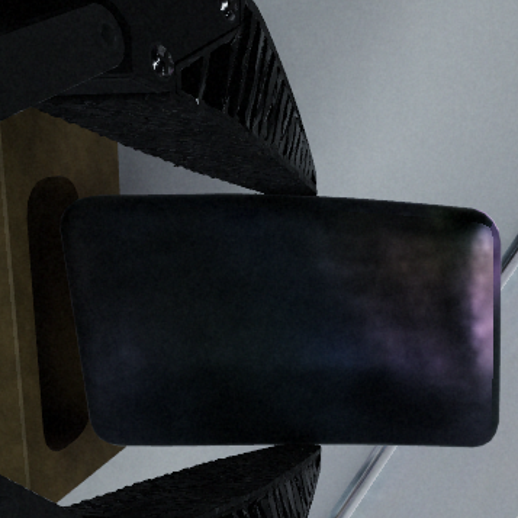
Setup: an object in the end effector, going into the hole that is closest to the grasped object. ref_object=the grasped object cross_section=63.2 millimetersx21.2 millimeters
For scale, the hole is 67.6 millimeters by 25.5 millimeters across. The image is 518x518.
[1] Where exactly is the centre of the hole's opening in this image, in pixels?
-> [62, 316]
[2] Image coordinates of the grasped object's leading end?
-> [81, 319]
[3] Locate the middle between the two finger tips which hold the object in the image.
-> [312, 323]
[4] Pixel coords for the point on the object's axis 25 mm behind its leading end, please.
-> [184, 321]
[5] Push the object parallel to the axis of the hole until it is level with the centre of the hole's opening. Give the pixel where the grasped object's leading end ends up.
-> [62, 317]
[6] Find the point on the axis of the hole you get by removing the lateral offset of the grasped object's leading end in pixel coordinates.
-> [81, 318]
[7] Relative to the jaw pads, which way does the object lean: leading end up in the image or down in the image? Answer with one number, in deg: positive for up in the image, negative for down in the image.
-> 0
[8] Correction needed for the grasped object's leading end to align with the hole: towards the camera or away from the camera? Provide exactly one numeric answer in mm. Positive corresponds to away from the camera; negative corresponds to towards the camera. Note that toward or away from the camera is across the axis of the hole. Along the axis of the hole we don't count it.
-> 0.0
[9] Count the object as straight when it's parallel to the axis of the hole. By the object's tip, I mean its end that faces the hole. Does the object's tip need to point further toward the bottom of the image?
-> No
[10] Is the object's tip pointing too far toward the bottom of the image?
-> Yes
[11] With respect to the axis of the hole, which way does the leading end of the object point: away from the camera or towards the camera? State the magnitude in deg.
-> 4° away
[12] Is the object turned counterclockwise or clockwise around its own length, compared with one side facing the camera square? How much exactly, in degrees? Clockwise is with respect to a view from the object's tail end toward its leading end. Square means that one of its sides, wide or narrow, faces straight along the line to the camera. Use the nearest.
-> 10° counterclockwise
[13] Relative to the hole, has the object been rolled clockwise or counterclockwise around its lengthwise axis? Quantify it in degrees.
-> 1° clockwise
